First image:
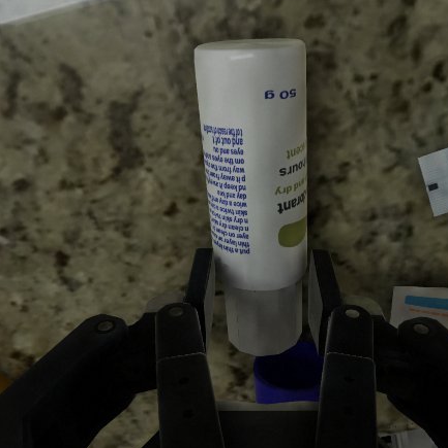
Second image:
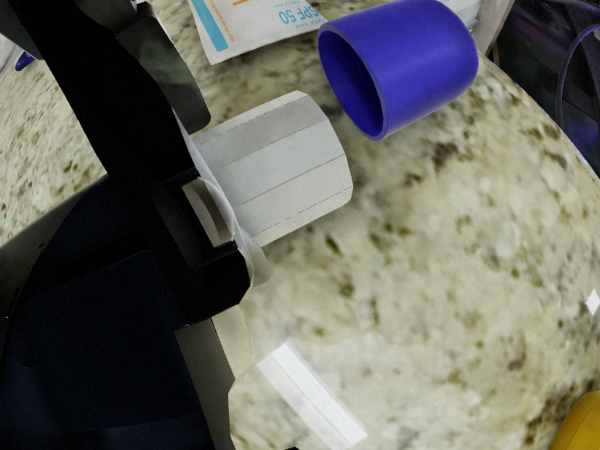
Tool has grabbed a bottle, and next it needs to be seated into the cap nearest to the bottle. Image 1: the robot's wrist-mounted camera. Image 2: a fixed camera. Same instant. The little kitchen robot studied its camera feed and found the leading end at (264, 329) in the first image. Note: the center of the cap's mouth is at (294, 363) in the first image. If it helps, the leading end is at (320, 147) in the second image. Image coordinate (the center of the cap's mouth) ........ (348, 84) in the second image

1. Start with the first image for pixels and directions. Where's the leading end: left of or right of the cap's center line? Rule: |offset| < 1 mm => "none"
Left
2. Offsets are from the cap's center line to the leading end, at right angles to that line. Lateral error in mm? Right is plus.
-12.9 mm
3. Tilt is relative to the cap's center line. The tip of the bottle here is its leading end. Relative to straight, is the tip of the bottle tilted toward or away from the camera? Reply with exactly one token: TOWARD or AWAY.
AWAY
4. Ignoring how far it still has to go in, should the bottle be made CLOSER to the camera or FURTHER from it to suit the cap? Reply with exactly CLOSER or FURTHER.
CLOSER
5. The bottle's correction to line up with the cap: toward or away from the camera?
Toward
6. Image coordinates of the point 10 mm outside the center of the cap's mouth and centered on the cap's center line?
(294, 344)
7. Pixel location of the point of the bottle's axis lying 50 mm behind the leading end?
(259, 228)
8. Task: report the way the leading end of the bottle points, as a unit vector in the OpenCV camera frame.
[0.04, 0.90, 0.44]
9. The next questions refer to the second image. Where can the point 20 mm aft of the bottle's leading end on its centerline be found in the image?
(251, 180)
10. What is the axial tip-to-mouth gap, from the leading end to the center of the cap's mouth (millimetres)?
16.7 mm
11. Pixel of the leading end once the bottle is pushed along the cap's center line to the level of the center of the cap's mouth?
(373, 120)
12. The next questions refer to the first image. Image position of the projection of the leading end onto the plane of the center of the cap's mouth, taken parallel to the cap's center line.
(265, 361)
